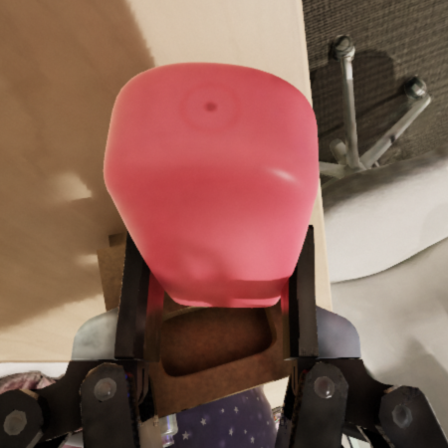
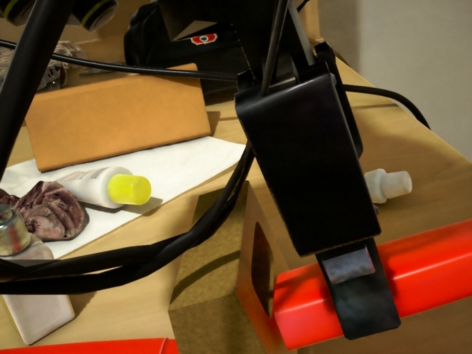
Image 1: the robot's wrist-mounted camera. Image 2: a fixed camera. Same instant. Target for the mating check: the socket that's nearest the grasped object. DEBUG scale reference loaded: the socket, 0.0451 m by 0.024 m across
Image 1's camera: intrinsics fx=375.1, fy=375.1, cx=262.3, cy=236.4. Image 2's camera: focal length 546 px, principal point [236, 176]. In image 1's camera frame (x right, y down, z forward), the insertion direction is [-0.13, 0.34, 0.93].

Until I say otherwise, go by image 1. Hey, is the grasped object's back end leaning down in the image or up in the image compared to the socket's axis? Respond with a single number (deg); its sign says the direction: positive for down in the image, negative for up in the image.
1.1

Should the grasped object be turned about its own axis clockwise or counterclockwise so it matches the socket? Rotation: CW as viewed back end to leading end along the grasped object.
counterclockwise

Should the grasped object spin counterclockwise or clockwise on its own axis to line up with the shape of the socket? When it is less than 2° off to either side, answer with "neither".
counterclockwise

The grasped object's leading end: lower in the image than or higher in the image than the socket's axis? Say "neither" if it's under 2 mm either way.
higher

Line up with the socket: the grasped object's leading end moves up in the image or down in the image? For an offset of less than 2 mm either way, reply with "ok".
down

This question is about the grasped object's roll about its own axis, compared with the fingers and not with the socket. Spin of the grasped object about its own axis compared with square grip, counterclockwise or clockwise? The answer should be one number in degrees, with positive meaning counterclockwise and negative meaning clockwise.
-1.1

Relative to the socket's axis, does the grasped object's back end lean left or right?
left

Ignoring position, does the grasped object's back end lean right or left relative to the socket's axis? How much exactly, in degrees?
left, 3.1°
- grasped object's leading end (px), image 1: [226, 280]
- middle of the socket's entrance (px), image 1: [215, 332]
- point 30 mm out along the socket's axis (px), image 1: [216, 321]
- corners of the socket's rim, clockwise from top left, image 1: [149, 317], [263, 287], [281, 347], [162, 383]
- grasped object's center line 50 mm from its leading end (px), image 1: [222, 240]
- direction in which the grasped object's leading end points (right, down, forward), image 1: [-0.07, 0.33, 0.94]
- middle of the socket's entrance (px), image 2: [263, 267]
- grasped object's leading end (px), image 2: [283, 309]
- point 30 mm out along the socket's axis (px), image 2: [331, 248]
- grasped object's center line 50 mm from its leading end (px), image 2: [399, 275]
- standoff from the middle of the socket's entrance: 3 mm
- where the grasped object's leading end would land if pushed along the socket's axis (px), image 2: [277, 311]
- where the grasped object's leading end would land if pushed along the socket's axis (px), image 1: [226, 282]
